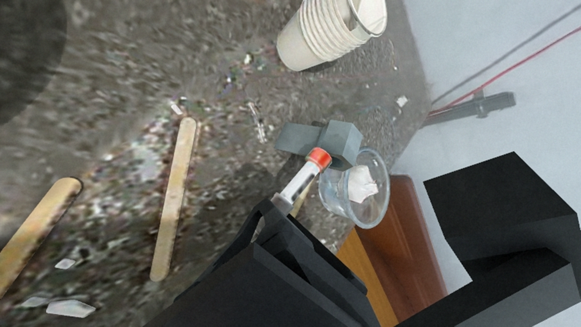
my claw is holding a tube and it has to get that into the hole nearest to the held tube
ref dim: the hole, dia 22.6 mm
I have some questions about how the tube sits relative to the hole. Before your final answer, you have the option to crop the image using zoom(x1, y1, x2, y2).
zoom(240, 70, 410, 240)
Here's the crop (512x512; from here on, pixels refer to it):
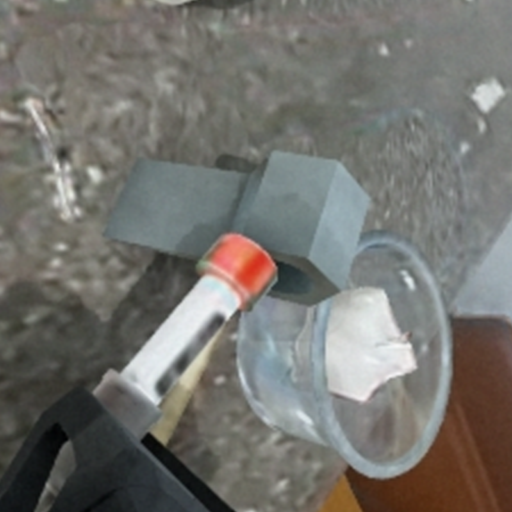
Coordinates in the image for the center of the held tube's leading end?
(251, 254)
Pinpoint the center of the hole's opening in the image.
(277, 277)
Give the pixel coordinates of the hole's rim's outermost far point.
(272, 290)
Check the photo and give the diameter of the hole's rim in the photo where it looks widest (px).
75
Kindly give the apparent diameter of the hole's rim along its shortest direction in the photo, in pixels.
30
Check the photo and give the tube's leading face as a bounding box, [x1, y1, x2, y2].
[223, 229, 280, 278]
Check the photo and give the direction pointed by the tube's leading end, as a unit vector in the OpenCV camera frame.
[0.64, -0.73, 0.23]
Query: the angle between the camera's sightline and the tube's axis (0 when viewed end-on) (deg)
69.4
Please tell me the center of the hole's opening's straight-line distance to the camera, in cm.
20.3 cm
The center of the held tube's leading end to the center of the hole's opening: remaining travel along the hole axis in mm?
4 mm
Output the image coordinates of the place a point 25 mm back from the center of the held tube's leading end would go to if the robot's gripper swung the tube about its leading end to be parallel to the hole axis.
(223, 334)
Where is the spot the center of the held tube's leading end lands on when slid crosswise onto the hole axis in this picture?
(273, 288)
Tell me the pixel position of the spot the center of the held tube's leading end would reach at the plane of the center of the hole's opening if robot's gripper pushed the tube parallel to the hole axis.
(256, 242)
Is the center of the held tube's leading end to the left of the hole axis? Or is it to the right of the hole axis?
left
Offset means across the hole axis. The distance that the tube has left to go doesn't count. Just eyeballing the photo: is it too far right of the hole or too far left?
It's too far left.
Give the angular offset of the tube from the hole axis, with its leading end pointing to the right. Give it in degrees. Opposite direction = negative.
19.3
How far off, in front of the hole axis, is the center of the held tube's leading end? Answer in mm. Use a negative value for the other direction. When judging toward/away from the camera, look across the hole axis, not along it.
19
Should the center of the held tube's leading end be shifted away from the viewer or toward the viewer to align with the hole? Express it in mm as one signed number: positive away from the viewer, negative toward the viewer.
19
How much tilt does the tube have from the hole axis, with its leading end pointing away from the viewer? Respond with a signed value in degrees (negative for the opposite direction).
-2.6
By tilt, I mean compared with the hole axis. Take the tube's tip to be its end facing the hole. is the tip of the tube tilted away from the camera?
no
